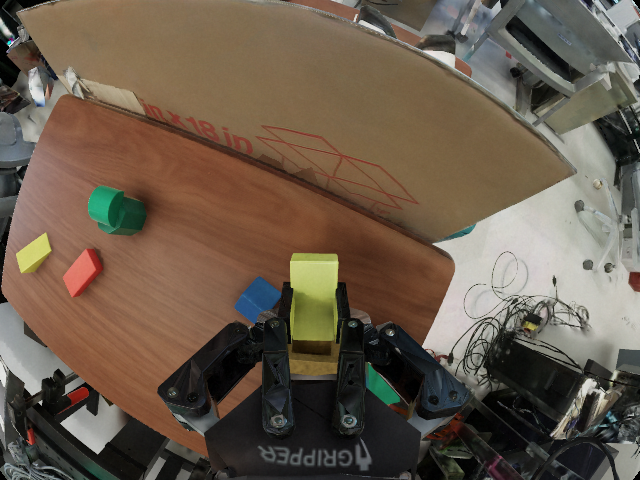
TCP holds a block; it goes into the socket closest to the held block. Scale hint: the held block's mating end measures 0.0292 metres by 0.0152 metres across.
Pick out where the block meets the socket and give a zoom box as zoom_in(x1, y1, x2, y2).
zoom_in(240, 240, 420, 420)
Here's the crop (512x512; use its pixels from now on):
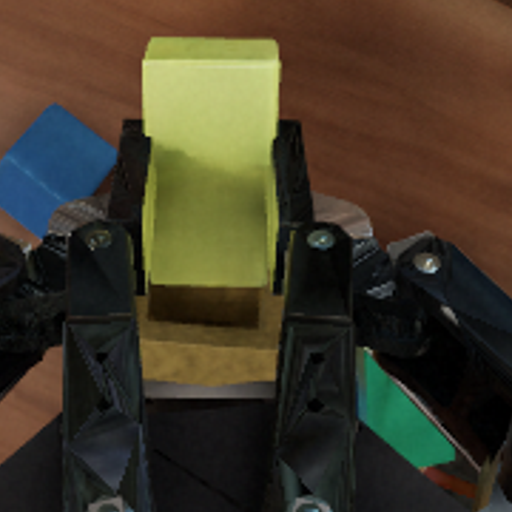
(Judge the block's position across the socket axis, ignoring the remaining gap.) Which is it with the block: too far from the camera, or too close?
Too close to the camera, 8.1 mm.
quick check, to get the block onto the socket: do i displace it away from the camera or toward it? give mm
away from the camera, 8.1 mm
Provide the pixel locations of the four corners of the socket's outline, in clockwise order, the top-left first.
(150,277), (263,287), (268,330), (146,320)
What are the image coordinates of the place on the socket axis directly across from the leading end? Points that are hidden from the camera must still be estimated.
(214,251)
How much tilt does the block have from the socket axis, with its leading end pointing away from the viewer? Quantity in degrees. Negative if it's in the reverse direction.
0
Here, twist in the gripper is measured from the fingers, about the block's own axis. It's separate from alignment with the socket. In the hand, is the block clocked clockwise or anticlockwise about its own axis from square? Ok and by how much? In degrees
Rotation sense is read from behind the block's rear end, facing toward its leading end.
0 deg
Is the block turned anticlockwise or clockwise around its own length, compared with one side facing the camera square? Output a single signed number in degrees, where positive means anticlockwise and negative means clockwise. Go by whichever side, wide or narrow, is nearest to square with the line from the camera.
0
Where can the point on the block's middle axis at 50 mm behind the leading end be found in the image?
(212,90)
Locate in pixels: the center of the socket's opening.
(207,303)
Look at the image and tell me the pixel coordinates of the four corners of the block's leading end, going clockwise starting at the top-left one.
(154,251), (265,253), (269,288), (149,286)
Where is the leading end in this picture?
(209,270)
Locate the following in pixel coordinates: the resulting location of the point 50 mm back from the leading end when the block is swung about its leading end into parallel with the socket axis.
(235,93)
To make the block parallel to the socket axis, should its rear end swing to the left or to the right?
right
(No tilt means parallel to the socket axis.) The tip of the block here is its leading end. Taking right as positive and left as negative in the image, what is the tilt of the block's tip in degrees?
6°
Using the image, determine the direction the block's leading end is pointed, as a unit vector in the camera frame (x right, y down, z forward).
[-0.02, 0.96, 0.29]
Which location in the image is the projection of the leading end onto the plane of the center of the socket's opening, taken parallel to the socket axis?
(202,322)
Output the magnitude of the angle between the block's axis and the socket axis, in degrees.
6 deg
